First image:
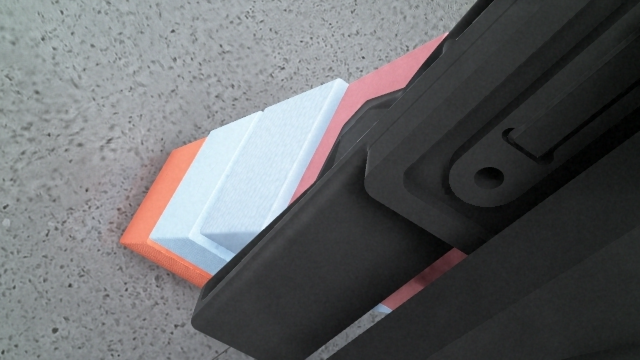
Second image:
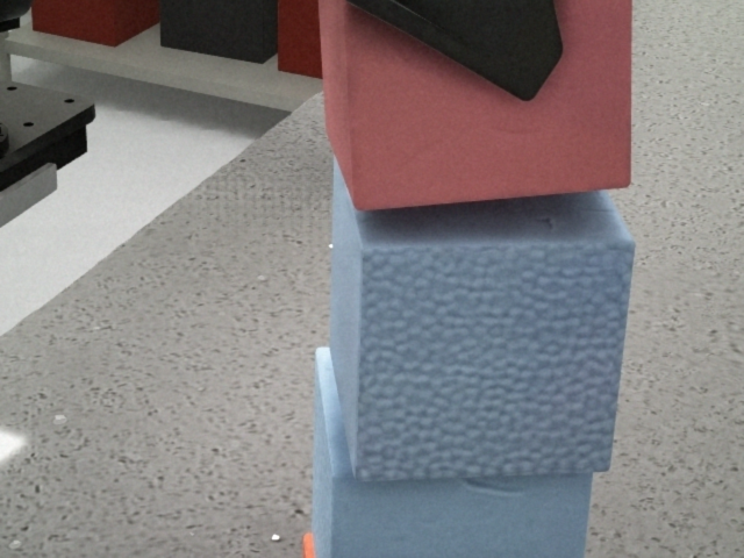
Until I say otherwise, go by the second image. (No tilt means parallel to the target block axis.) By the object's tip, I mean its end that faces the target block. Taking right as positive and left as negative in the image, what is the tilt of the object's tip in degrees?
5°
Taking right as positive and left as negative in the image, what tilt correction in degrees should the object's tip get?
-5°
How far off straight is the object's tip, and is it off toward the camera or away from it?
6°, toward the camera
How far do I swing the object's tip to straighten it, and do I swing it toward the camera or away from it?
6°, away from the camera
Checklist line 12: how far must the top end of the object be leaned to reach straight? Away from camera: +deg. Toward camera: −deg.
-6°
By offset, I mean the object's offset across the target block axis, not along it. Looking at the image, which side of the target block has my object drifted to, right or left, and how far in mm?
Left, 1.8 mm
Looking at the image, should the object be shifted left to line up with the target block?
No
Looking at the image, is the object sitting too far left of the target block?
Yes
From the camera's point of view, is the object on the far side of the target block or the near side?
The near side
